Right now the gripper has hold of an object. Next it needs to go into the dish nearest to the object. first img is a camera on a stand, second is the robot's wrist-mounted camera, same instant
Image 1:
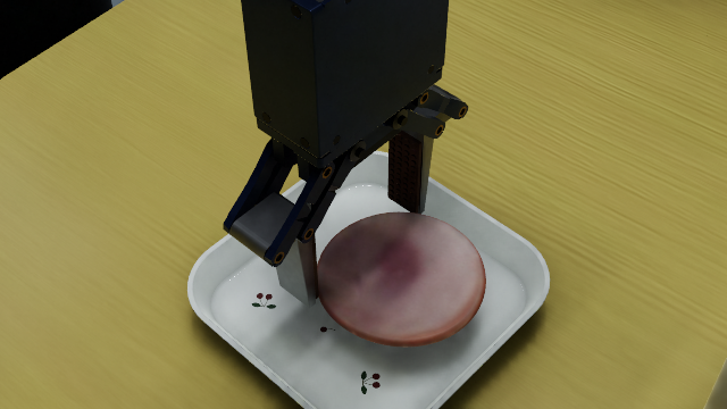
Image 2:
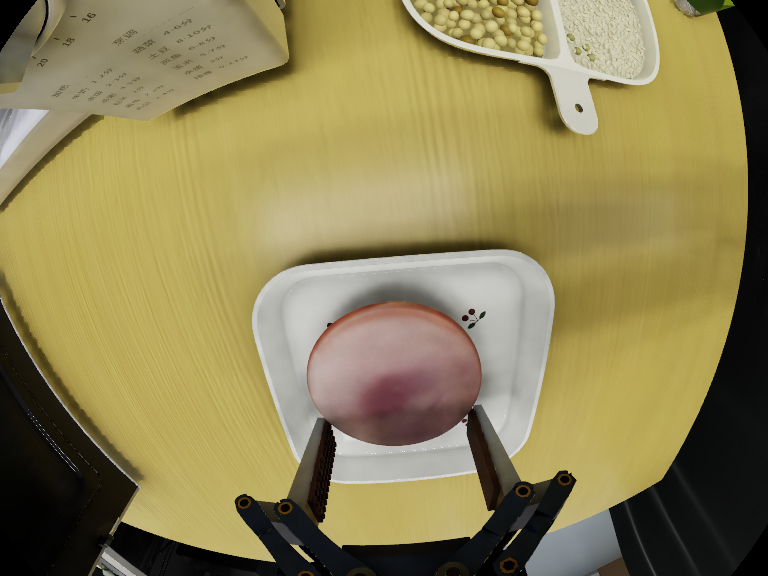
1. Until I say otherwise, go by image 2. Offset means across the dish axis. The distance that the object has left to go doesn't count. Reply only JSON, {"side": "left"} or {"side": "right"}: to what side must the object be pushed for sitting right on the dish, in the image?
{"side": "right"}
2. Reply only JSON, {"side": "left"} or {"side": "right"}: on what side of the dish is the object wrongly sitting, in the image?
{"side": "left"}
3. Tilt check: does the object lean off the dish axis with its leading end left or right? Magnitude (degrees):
right, 1°
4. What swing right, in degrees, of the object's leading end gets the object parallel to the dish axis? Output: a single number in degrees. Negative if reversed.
-1
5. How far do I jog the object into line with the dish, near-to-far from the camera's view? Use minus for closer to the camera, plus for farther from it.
+15.3 mm
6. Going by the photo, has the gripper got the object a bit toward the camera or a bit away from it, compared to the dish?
A bit toward the camera, 15.3 mm.
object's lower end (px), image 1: (400, 278)
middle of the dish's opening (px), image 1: (368, 277)
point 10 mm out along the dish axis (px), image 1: (368, 265)
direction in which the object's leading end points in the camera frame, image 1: [0.00, 0.68, 0.74]
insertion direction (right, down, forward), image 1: [0.01, 0.67, 0.75]
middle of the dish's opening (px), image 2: (411, 398)
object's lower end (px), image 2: (395, 382)
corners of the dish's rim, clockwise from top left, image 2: (244, 276), (555, 251), (518, 462), (307, 481)
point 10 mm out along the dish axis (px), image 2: (413, 410)
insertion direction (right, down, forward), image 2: [-0.01, -0.32, 0.95]
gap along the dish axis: 5.3 mm
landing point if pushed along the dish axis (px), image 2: (395, 376)
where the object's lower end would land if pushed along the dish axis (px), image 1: (400, 284)
